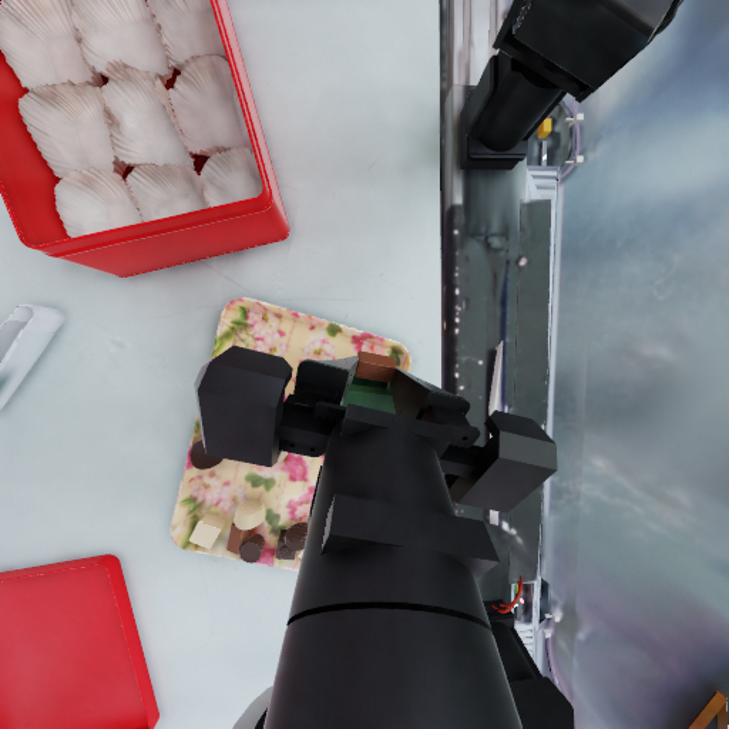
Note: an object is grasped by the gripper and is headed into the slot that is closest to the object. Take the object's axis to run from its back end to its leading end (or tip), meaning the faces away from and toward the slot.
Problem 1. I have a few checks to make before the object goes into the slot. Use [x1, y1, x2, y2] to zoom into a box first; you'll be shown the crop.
[290, 290, 440, 440]
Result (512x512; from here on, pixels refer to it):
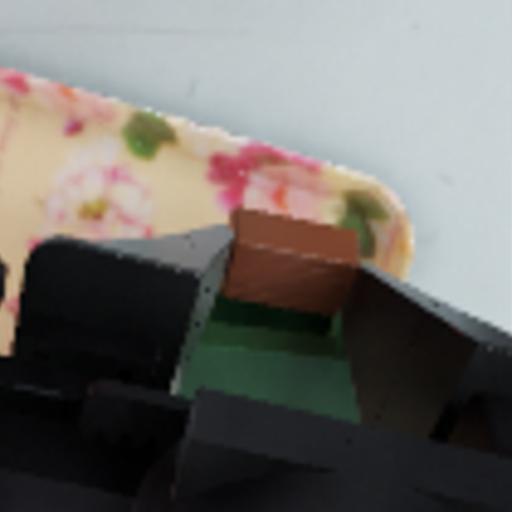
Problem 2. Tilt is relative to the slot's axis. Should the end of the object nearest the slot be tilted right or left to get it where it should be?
right
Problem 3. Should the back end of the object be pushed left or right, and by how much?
Left, 8°
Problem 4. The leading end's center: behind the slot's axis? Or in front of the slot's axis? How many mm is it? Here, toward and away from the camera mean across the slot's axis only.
Can't tell exactly from this view: probably between 4 mm in front and 8 mm behind. A closer look or another angle would help.
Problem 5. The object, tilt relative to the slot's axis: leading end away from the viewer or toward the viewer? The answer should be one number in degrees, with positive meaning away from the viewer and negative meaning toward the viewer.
9
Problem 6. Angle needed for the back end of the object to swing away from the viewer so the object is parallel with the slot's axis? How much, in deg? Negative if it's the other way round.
9
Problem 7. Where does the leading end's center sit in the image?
(276, 293)
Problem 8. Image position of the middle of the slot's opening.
(273, 313)
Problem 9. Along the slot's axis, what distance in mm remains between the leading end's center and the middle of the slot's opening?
7 mm
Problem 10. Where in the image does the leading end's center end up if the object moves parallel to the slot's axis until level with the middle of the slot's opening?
(272, 314)
